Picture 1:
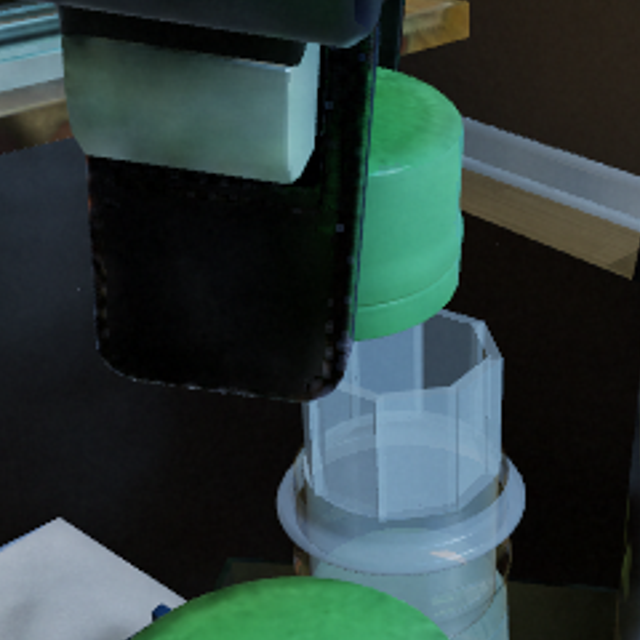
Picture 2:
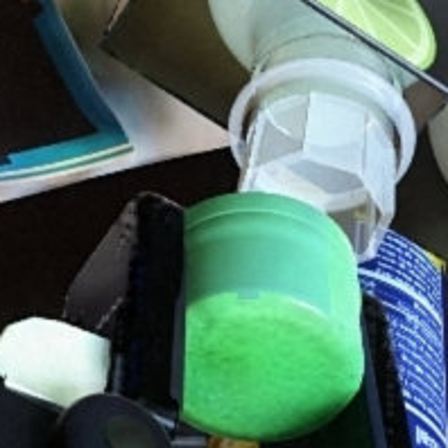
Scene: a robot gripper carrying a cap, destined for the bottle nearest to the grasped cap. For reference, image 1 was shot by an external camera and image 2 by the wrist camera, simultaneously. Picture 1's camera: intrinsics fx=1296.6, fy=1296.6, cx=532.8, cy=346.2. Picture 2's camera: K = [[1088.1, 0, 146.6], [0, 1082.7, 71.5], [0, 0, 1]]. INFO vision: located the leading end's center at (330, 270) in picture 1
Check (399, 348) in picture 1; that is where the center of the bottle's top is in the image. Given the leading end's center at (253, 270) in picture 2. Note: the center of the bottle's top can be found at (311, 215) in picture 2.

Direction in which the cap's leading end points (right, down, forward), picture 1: [-0.09, 0.82, 0.57]
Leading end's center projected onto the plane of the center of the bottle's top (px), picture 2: (259, 236)
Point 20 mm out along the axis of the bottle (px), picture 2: (299, 326)
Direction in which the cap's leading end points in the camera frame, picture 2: [0.08, -0.53, 0.84]
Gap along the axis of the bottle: 6.7 mm
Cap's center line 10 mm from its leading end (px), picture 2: (253, 327)
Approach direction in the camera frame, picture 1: [-0.03, 0.88, 0.48]
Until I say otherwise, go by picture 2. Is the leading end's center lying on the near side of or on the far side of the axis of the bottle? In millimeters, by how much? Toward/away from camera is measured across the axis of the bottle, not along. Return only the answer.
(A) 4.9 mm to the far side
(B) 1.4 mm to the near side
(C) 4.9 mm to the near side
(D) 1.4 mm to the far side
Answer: A
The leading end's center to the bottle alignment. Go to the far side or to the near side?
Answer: Near side
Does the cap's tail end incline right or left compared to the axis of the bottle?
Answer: Right
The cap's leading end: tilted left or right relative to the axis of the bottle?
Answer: Left
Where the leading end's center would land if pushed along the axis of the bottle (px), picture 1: (332, 329)
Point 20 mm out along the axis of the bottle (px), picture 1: (395, 160)
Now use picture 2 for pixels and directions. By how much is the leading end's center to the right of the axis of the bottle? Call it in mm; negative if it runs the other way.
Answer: -6.3
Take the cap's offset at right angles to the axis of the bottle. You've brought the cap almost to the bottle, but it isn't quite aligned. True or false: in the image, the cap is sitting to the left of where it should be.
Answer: True
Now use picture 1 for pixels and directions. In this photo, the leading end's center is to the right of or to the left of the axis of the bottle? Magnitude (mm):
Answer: 6.6 mm left
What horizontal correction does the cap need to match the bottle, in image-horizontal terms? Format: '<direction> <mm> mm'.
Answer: right 6.6 mm
